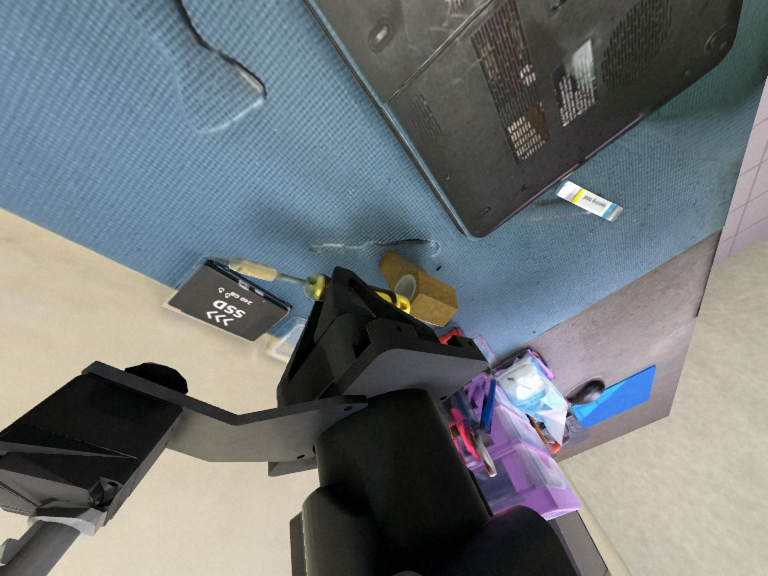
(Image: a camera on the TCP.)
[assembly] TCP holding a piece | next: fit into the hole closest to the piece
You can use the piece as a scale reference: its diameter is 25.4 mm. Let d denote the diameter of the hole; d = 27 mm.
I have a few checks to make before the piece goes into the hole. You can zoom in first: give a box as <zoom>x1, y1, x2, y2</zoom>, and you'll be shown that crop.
<zoom>330, 240, 450, 360</zoom>
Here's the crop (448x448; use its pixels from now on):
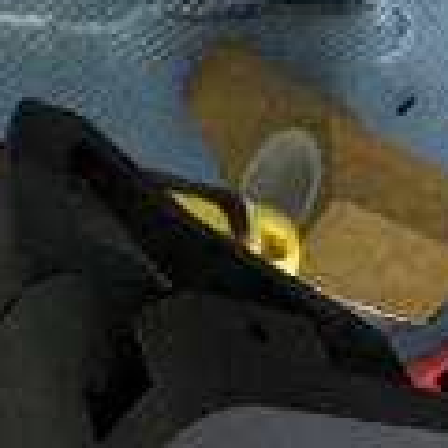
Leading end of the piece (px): [282, 259]
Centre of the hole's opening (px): [276, 189]
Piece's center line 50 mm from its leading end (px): [99, 213]
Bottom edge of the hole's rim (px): [256, 240]
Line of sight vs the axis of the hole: 56°
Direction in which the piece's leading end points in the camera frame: [0.78, 0.23, 0.58]
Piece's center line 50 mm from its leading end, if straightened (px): [95, 189]
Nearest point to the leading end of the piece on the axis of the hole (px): [268, 185]
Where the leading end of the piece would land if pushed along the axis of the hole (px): [291, 263]
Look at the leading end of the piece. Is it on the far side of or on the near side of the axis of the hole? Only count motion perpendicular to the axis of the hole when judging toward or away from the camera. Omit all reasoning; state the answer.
Near side
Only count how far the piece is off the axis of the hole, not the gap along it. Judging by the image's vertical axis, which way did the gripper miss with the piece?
Down
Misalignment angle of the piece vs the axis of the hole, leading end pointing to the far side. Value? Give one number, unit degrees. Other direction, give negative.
6
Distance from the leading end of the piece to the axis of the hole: 22.6 mm
